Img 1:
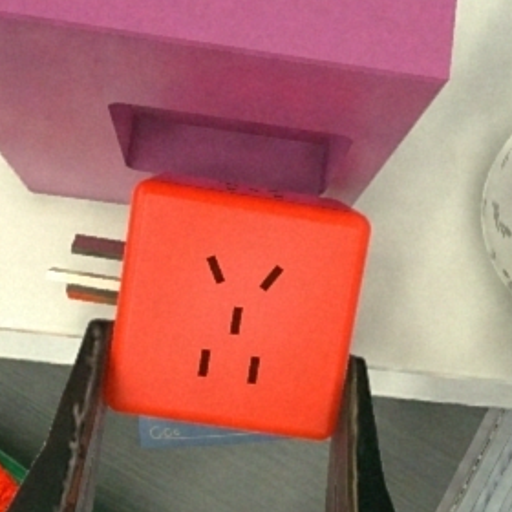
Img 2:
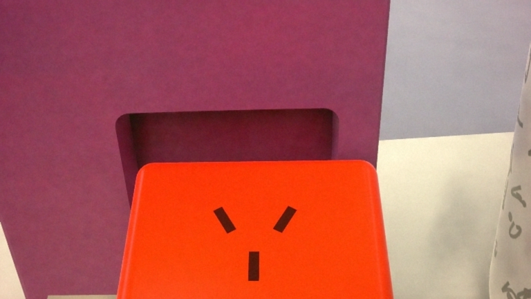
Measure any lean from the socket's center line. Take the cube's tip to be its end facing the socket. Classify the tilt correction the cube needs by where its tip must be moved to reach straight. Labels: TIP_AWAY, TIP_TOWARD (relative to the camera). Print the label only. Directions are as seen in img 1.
TIP_AWAY

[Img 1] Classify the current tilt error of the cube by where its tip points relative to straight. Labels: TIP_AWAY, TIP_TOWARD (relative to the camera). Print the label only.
TIP_TOWARD

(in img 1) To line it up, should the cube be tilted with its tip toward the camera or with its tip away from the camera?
Tilt it 18° with its tip away from the camera.

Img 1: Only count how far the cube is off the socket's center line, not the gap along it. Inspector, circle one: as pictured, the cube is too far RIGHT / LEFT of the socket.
Right

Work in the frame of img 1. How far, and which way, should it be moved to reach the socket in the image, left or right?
8.3 mm left

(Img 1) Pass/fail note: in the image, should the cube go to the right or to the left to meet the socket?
To the left

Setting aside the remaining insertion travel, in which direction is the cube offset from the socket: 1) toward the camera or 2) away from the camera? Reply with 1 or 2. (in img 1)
2

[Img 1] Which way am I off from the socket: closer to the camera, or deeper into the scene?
Deeper into the scene.

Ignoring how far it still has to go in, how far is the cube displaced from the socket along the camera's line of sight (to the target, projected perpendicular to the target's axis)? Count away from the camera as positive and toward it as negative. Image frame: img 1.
+0.7 mm
